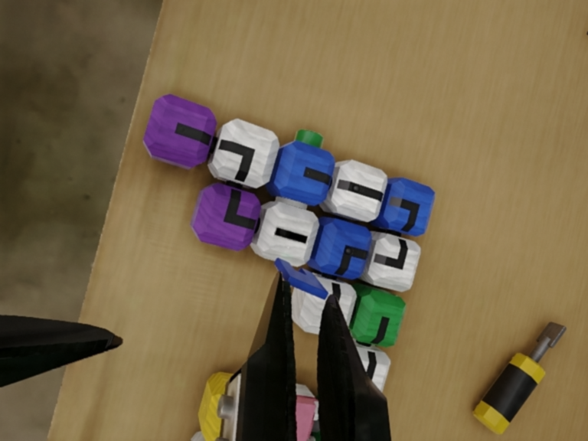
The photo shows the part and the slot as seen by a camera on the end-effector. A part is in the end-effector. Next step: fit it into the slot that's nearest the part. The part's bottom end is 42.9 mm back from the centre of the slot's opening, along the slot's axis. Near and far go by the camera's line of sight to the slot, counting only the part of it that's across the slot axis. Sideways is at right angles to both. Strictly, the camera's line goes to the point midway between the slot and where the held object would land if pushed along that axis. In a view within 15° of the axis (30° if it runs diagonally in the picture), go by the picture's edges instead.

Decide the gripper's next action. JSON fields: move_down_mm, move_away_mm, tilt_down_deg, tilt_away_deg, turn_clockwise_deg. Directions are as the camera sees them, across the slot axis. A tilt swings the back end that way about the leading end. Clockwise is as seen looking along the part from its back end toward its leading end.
{"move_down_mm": -12.1, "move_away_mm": 10.0, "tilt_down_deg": -11, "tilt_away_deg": -1, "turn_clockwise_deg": -9}
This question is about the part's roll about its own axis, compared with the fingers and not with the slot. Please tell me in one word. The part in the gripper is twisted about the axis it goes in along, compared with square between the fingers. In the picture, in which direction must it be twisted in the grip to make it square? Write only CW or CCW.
CCW
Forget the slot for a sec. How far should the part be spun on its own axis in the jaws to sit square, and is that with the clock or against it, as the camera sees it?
8.3 degrees against the clock
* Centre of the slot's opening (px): (291, 235)
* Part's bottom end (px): (291, 265)
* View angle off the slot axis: 18.9°
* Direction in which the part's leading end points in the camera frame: [-0.26, -0.25, 0.93]
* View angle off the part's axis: 25.3°
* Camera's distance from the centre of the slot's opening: 21.0 cm
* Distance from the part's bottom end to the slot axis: 15.8 mm
